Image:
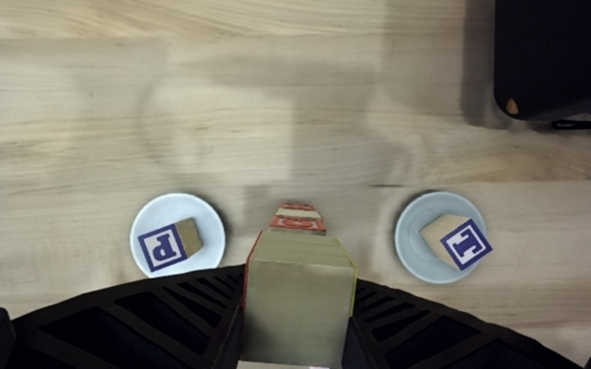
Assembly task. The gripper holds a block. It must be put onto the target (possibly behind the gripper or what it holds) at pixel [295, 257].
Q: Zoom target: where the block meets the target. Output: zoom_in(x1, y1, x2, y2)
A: zoom_in(190, 179, 380, 369)
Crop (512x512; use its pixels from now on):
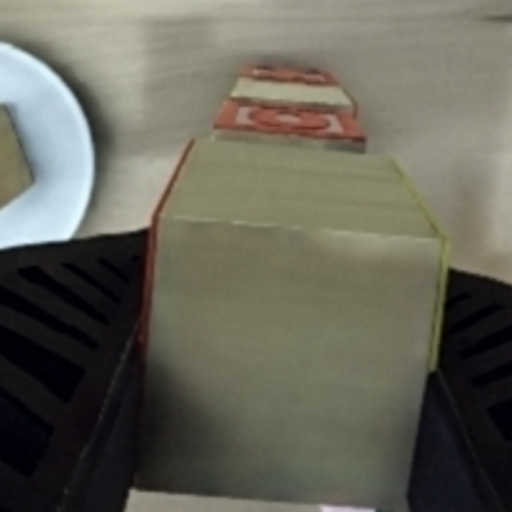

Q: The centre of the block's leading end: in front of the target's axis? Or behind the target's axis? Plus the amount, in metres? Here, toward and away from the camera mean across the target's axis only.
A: 0.0032 m in front

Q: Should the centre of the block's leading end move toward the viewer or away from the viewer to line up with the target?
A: away

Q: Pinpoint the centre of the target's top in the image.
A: (283, 211)

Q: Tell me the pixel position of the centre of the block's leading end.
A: (282, 241)

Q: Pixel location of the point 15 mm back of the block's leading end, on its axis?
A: (284, 294)

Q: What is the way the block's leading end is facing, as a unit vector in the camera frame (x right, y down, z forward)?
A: [-0.02, -0.06, 1.00]

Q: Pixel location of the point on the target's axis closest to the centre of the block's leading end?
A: (285, 262)

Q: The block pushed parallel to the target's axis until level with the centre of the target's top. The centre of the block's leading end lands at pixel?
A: (281, 194)
